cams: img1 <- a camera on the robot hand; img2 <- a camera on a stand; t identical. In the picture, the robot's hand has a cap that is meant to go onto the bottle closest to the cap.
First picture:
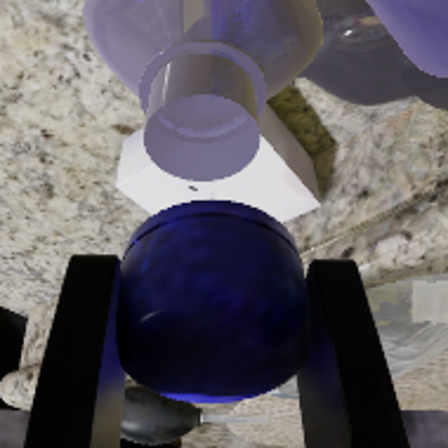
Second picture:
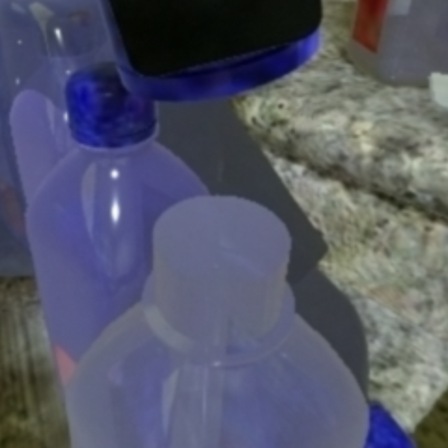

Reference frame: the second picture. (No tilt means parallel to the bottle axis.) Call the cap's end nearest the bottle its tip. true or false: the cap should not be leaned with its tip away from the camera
true

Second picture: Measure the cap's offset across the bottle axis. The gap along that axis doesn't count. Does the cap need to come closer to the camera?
Yes.

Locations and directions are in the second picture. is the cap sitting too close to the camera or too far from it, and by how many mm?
too far from the camera, 1 mm

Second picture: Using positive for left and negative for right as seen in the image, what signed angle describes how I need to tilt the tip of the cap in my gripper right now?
12°

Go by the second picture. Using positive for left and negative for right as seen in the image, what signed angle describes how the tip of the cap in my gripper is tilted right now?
-12°

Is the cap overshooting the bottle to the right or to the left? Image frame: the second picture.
left

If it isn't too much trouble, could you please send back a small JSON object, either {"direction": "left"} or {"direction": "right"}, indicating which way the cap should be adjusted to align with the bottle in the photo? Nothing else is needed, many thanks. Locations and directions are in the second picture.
{"direction": "right"}
